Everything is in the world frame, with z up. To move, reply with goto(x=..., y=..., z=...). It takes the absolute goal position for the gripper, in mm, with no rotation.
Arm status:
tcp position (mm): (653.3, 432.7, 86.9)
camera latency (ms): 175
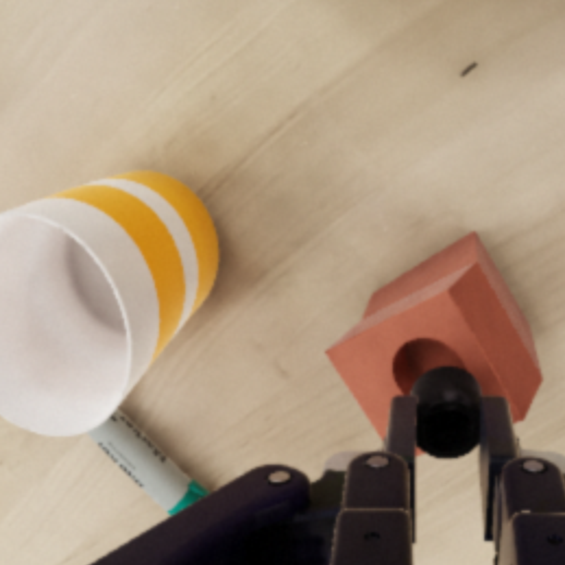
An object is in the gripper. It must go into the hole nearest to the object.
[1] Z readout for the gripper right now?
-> 86.9
